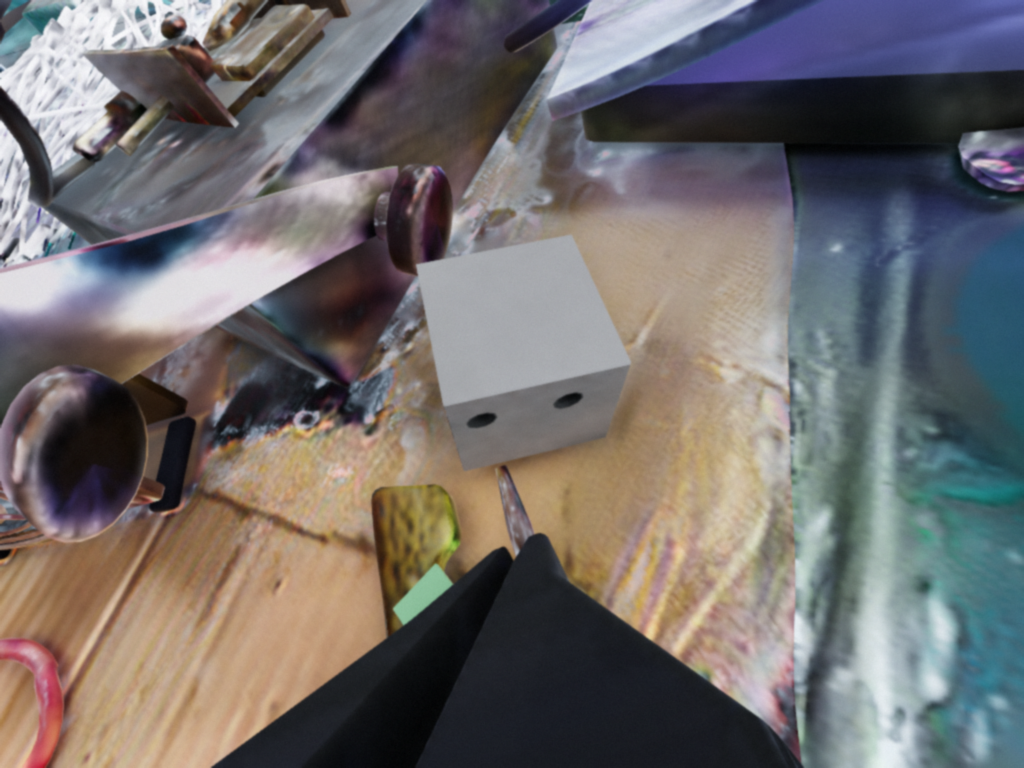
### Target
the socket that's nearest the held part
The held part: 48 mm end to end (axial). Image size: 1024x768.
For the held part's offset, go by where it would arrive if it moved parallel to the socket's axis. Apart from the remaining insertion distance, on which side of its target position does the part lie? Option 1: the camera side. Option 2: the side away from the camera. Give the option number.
1

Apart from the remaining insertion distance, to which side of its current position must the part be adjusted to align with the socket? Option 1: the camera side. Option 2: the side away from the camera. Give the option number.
2

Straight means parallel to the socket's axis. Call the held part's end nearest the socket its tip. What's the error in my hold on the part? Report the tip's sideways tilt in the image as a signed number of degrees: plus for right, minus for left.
-3°

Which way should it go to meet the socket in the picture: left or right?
Left

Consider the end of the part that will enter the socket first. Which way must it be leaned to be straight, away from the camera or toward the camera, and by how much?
Away from the camera, 3°

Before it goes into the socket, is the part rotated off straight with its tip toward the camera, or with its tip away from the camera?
It's rotated with its tip toward the camera.
